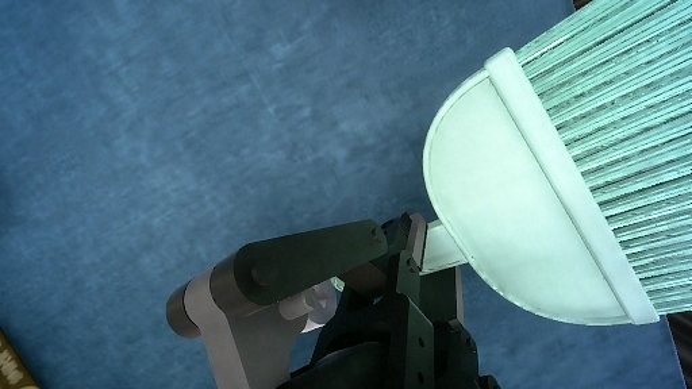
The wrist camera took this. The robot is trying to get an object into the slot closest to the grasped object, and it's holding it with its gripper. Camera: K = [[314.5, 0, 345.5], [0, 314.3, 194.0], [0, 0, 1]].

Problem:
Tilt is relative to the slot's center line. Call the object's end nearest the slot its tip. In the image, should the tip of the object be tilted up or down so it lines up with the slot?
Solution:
down
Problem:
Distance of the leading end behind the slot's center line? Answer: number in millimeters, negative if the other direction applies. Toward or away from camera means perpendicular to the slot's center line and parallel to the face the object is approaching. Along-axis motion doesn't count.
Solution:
-0.3
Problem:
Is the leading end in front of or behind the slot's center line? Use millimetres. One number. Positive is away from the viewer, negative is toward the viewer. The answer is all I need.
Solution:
-0.3
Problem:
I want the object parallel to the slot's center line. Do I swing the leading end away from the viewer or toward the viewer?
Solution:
toward
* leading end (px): (335, 281)
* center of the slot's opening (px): (316, 289)
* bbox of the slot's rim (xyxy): [303, 271, 328, 308]
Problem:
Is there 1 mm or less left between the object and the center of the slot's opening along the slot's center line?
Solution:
no
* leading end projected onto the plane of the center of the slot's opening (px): (315, 289)
